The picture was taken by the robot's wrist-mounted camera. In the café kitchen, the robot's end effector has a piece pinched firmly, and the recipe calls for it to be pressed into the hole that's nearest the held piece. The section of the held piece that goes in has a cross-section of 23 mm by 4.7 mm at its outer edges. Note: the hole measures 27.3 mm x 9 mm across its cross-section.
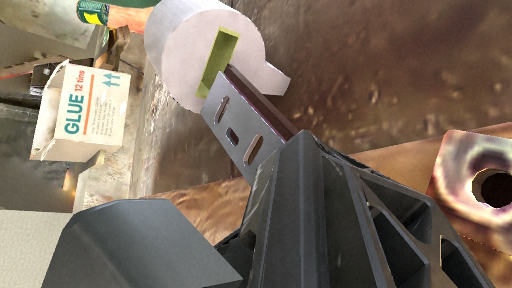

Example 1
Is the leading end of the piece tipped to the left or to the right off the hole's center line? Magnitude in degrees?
3 degrees left

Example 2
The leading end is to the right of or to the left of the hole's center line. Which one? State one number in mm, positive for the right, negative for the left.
-4.6

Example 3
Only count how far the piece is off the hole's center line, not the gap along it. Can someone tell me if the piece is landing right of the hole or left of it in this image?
It's landing left of it.

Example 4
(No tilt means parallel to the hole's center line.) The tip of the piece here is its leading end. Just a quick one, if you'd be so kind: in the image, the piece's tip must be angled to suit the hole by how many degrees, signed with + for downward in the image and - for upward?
+6°

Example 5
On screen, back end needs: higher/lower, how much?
Higher, 6°

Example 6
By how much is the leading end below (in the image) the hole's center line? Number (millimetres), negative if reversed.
5.3

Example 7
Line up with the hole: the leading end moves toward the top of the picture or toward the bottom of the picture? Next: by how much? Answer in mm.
5.3 mm up

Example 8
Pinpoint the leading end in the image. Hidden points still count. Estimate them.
[215, 89]

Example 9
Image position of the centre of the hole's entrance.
[216, 65]

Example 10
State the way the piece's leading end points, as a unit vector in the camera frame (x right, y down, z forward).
[-0.47, -0.58, 0.67]

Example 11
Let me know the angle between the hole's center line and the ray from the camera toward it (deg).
27

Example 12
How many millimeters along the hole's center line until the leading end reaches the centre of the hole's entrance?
10.4 mm

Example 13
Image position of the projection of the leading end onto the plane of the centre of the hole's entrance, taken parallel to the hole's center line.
[207, 79]

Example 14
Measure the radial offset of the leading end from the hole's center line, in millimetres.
7.0
